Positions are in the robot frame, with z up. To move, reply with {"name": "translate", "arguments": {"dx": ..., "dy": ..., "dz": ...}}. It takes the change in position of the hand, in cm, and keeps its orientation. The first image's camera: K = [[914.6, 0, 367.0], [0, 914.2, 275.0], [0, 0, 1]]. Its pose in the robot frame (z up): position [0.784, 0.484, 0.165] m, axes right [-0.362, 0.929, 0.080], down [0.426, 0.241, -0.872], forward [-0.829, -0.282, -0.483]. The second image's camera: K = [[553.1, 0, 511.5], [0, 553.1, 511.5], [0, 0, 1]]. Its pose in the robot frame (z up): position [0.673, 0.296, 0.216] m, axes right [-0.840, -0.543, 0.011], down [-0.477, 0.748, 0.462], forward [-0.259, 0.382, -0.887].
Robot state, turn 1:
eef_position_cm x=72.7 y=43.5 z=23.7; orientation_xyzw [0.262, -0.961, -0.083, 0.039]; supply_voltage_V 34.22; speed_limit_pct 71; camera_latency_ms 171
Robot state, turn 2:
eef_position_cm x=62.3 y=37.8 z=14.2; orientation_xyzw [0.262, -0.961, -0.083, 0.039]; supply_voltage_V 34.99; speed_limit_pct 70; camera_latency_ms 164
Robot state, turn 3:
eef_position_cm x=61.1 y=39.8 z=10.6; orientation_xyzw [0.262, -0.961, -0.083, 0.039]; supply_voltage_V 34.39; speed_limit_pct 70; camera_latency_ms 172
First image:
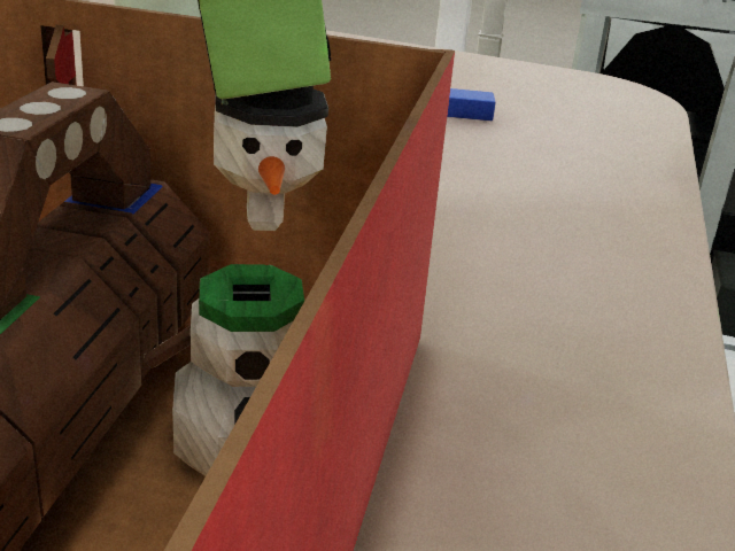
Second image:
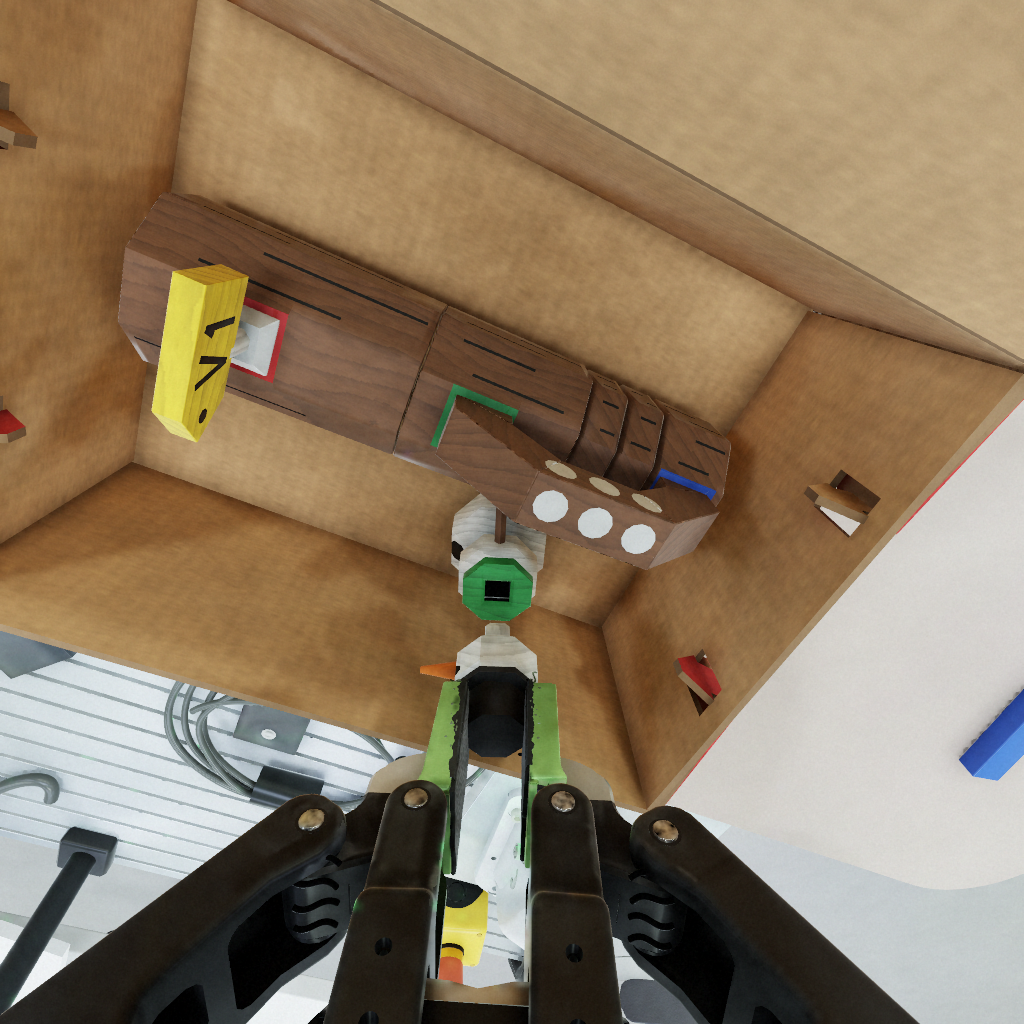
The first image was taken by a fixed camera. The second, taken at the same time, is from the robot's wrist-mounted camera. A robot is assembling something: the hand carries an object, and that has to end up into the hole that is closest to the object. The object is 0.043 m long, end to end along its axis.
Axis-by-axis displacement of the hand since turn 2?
x=-1.2 y=2.0 z=-3.6
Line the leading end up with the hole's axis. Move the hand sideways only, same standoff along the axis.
{"name": "translate", "arguments": {"dx": 0.2, "dy": -0.2, "dz": 0.0}}
